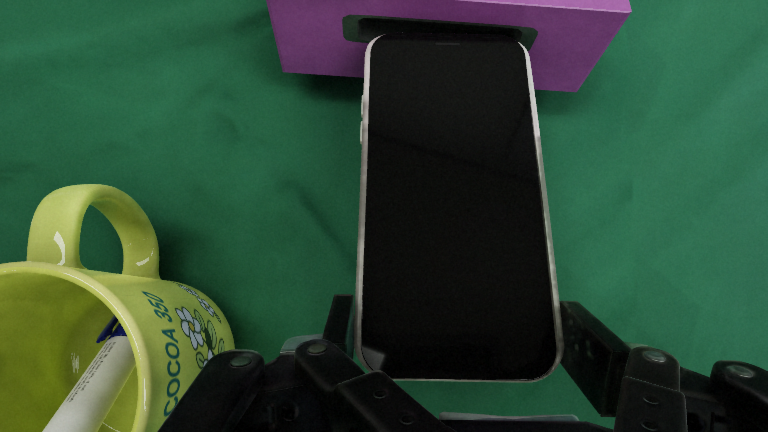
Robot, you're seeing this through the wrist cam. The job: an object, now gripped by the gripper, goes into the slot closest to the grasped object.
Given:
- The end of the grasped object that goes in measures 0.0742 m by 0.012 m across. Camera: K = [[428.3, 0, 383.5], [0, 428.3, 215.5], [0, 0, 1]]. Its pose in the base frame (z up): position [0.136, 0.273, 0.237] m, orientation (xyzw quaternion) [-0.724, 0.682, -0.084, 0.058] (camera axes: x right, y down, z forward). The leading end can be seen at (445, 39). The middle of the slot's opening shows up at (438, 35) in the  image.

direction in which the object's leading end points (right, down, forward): [0.02, -0.94, 0.33]
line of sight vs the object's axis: 48°
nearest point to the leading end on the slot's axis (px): (438, 40)
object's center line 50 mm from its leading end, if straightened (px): (447, 128)
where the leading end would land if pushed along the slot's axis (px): (445, 35)
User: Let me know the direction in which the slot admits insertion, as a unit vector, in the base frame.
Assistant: [0.98, 0.00, -0.22]
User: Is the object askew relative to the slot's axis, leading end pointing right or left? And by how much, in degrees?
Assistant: left, 1°
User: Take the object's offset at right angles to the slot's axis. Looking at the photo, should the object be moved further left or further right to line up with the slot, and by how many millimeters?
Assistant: Further left, 3.1 mm
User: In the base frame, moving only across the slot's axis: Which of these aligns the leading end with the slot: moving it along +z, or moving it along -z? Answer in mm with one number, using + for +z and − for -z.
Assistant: -0.6
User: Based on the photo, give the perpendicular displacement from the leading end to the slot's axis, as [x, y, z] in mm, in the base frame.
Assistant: [-0.1, 3.1, -0.6]
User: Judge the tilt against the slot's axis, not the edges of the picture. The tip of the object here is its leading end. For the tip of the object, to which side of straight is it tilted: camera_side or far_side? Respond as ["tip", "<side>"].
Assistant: ["tip", "camera_side"]
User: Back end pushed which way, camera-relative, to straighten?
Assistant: Toward the camera.
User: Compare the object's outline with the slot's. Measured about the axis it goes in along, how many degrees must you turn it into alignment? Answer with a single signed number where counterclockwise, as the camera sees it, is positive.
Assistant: -2 degrees
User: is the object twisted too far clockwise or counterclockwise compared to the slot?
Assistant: counterclockwise
